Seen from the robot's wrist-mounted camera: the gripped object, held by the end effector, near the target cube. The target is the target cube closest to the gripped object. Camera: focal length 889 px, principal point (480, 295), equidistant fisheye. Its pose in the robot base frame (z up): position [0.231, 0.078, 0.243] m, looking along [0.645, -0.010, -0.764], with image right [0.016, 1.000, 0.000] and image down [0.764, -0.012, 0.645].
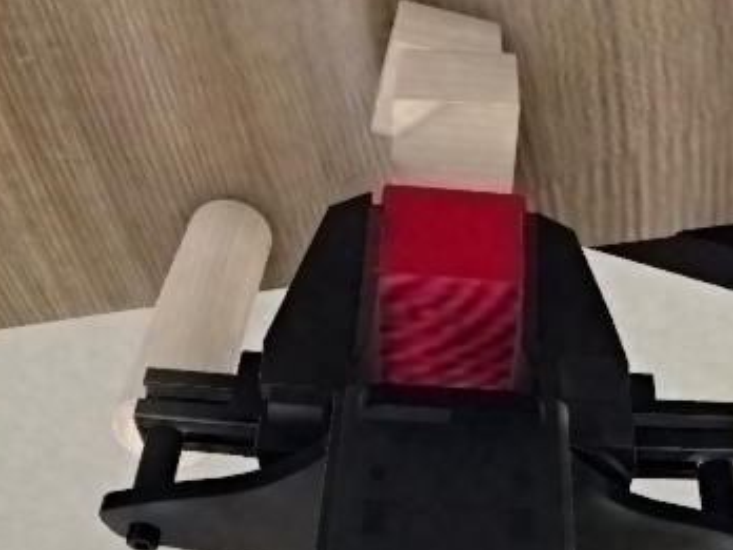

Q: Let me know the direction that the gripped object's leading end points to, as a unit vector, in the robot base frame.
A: [0.06, -0.01, -1.00]

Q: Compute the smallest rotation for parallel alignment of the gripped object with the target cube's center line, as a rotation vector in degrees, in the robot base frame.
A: [0, 4, 0]

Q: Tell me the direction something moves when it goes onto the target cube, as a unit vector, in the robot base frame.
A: [0.00, 0.00, -1.00]

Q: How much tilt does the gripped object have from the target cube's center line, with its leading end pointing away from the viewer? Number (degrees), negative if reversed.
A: 3.6

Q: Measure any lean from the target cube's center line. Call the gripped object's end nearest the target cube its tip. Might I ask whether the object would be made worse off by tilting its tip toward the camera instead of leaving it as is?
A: No

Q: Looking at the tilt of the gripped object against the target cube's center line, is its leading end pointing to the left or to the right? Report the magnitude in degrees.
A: Left, 0.2°

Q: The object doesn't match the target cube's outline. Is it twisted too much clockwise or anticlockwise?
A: clockwise

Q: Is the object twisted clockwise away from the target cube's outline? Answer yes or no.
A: Yes

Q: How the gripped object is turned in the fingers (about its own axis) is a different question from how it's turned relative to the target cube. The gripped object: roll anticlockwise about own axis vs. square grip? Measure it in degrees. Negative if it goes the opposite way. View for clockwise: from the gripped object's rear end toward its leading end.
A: -1.1
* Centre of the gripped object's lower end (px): (449, 249)
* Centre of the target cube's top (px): (453, 156)
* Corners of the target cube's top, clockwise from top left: (390, 99), (521, 105), (511, 210), (390, 204)
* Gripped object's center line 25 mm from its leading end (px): (446, 325)
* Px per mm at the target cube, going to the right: 4.2
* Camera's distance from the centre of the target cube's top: 21.3 cm
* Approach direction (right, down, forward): [0.00, -0.64, 0.76]
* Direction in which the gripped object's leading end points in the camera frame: [-0.01, -0.60, 0.80]
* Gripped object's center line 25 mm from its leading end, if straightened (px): (445, 332)
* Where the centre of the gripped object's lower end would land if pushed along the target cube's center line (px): (453, 156)
